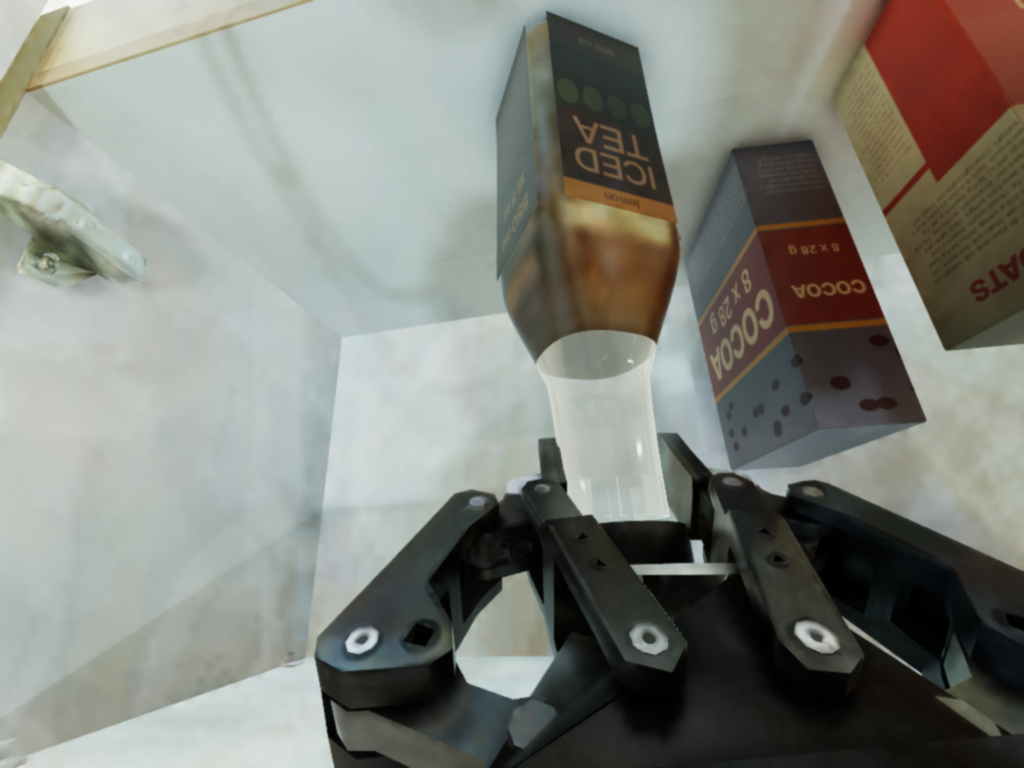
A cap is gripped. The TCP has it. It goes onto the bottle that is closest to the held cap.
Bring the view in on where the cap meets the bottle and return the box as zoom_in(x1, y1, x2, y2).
zoom_in(500, 440, 700, 640)
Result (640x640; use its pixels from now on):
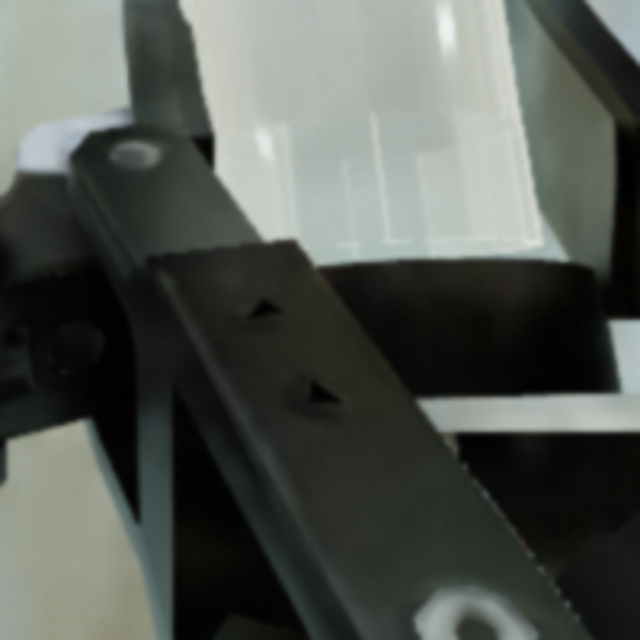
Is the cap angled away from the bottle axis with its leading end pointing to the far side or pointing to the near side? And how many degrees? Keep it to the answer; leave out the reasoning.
4° to the far side
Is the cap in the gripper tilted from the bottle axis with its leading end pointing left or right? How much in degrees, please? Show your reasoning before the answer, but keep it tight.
Leading end at (390, 285)
10 mm back along its center line: (403, 389)
If it were straight, that would be at (403, 389)
The difference has a component of 0.1 px left
At about 10.18 px/mm, that's 0.1 / 10.18 = 0.0 mm
Its back end leans asin(0.0 / 10) = 0° that way
=> 0°
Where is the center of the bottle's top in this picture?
(370, 255)
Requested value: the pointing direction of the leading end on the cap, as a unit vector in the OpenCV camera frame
[-0.02, -0.90, 0.43]
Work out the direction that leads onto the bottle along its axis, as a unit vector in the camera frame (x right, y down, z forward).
[-0.04, -0.93, 0.36]
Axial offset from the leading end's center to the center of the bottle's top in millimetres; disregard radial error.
3.3 mm
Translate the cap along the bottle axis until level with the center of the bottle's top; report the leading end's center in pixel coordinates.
(386, 252)
